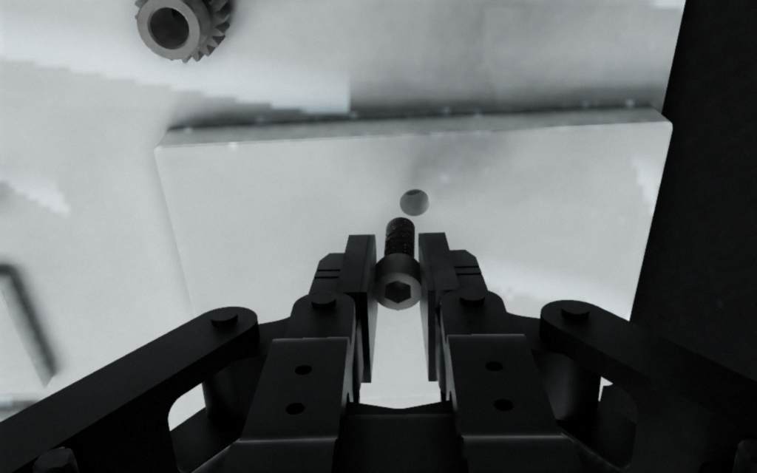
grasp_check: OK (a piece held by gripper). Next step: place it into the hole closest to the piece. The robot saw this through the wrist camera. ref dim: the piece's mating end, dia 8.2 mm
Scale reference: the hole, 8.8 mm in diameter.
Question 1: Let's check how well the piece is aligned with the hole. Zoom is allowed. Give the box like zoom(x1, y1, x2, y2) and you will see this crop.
zoom(330, 180, 470, 320)
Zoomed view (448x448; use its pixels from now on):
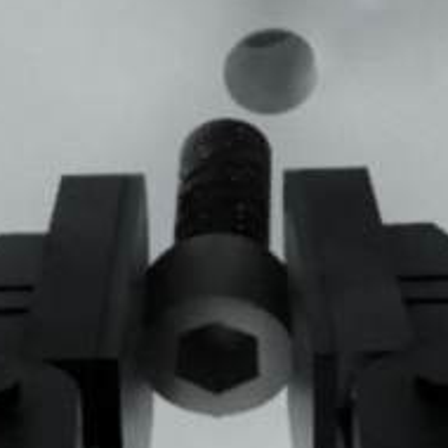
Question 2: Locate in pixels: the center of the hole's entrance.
[272, 72]
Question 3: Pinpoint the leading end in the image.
[226, 152]
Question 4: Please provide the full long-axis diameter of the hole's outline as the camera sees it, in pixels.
94 px
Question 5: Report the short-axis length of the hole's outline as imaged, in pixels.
82 px
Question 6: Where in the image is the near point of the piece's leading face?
[219, 114]
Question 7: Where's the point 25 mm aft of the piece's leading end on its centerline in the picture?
[217, 331]
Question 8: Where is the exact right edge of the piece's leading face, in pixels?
[271, 148]
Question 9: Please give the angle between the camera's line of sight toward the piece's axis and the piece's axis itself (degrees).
35°
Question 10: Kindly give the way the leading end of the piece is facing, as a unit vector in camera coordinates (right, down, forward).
[0.06, -0.59, 0.81]
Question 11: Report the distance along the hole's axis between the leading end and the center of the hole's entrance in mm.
11.8 mm
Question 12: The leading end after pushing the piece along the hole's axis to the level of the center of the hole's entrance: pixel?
[218, 90]
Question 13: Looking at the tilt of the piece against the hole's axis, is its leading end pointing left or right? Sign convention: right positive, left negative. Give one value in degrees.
6
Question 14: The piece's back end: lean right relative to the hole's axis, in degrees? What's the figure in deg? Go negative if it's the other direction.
-6
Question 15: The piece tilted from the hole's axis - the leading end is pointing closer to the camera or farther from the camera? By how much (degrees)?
closer, 4°
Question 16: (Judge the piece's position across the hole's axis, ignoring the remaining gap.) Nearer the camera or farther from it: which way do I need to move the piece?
Nearer the camera.
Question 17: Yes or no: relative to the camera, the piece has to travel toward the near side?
Yes
